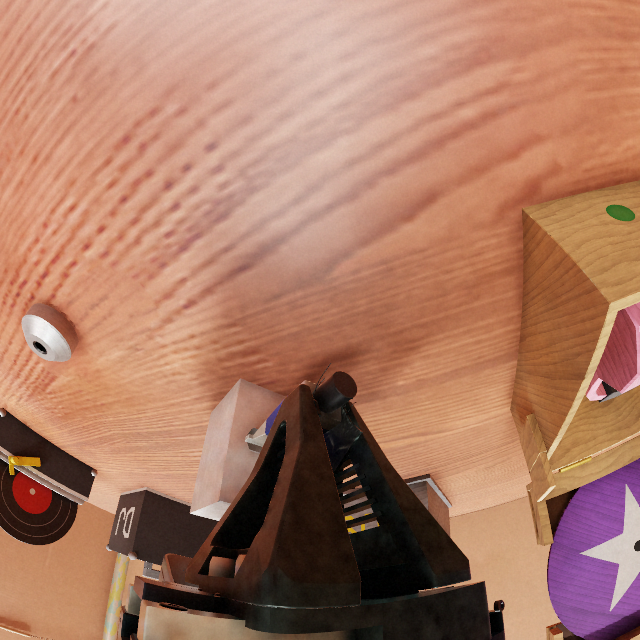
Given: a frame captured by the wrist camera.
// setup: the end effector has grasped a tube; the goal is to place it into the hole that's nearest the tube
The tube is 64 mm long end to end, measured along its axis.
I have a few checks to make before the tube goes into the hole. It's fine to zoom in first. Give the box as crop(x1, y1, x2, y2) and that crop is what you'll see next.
crop(200, 350, 390, 540)
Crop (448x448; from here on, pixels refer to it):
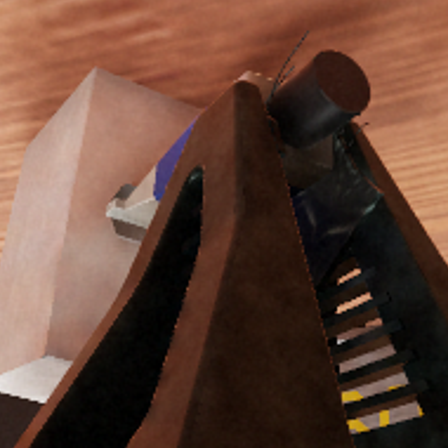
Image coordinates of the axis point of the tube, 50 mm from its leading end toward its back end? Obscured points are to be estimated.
(290, 122)
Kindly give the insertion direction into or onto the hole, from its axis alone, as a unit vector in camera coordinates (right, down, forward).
[-0.57, 0.59, 0.57]
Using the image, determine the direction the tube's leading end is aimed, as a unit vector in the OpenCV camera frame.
[-0.56, 0.61, 0.56]
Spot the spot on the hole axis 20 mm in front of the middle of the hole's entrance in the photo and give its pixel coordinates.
(205, 189)
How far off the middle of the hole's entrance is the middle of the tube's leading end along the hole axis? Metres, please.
0.0019 m
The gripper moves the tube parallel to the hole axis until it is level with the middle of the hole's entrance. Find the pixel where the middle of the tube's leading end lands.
(149, 228)
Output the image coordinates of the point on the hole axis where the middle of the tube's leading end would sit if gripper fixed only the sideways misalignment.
(162, 219)
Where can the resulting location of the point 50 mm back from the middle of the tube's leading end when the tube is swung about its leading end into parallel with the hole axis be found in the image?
(294, 127)
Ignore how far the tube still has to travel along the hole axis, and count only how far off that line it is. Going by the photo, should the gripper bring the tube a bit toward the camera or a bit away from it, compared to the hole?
A bit away from the camera, 2.8 mm.
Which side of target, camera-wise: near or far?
Near.
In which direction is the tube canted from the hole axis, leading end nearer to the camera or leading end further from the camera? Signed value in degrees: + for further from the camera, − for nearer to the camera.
+0.1
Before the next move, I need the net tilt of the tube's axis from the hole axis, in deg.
1.2°
